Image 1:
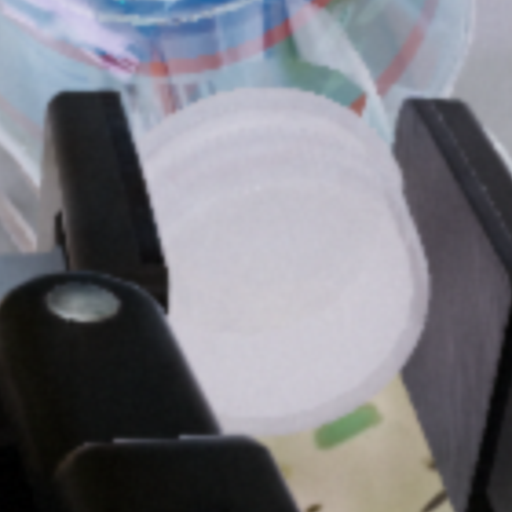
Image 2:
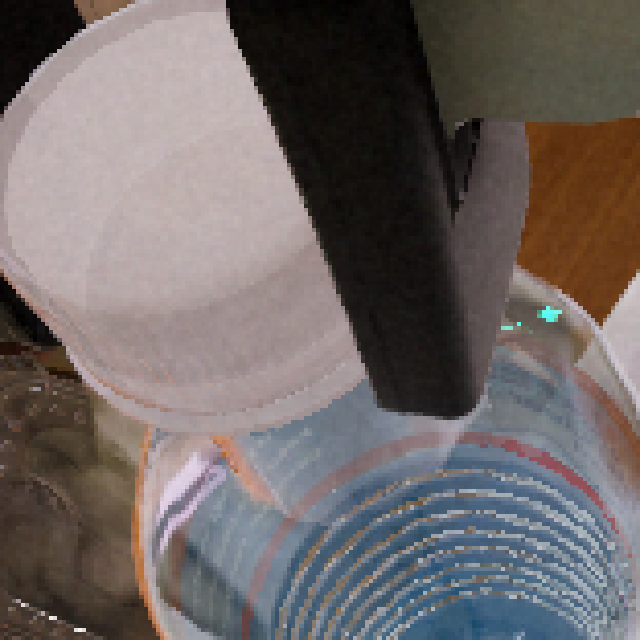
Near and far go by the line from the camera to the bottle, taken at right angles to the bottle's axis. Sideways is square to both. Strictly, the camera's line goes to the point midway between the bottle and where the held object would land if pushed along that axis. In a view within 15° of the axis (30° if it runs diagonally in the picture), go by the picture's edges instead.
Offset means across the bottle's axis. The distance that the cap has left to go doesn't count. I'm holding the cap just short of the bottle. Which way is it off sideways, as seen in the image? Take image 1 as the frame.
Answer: Left.
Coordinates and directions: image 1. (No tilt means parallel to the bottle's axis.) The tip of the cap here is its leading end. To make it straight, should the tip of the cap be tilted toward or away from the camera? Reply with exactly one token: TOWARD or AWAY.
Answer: AWAY
